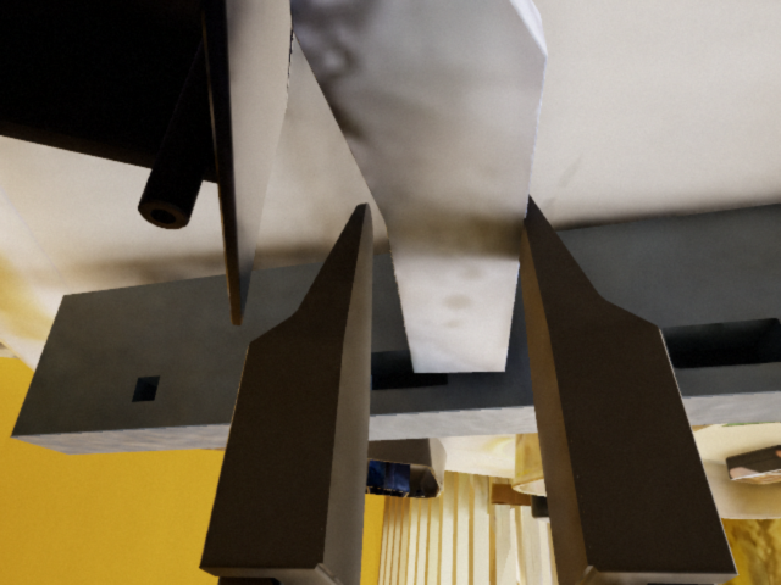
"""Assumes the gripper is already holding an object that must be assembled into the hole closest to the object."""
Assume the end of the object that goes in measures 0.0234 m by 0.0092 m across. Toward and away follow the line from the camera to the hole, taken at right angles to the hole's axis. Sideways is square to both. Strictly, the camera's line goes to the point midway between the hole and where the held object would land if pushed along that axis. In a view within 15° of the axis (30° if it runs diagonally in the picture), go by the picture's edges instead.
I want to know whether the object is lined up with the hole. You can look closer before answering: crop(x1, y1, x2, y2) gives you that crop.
crop(260, 80, 680, 500)
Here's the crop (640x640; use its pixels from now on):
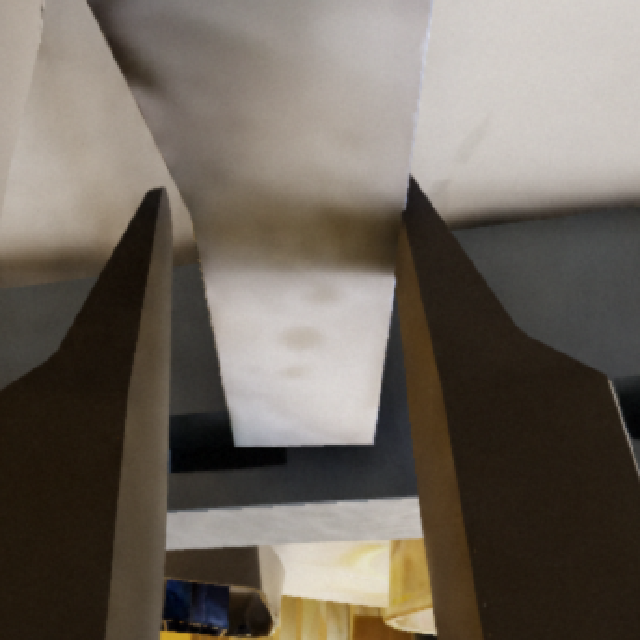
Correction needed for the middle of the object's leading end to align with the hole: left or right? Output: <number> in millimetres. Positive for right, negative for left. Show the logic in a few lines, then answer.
Leading end at (301, 422), hole at (213, 440)
Gap along the axis ≈ 2.2 mm
Pushed straight in, it lands at (303, 427)
Its miss has a component of 86.3 px right
Scale that way ≈ 5.81 px/mm
Offset = 86.3 / 5.81 = 14.9 mm
Answer: -14.9
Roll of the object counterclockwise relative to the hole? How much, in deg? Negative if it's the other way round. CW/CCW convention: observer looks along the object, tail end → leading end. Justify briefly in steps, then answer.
Across its leading end, its midline runs from (233, 424) to (371, 421)
Matched to the hole, that would run from (233, 425) to (371, 419)
So it's rolled about 1° clockwise
Answer: -1
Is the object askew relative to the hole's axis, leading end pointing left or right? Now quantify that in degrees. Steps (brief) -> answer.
Leading end at (301, 422)
50 mm back along its center line: (282, 236)
If it were straight, that would be at (242, 257)
The difference has a component of 46.2 px right
At about 8.65 px/mm, that's 46.2 / 8.65 = 5.3 mm
Its tail end leans asin(5.3 / 50) = 6° that way, so its leading end points left
Answer: 6° left
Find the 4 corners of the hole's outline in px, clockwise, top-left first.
(146, 417), (283, 405), (286, 465), (143, 475)
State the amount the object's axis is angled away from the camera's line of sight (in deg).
25
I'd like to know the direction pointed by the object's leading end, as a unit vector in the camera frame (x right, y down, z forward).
[0.15, 0.53, 0.83]
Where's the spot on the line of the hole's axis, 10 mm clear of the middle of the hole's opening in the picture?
(199, 418)
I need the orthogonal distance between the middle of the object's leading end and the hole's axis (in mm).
15.7
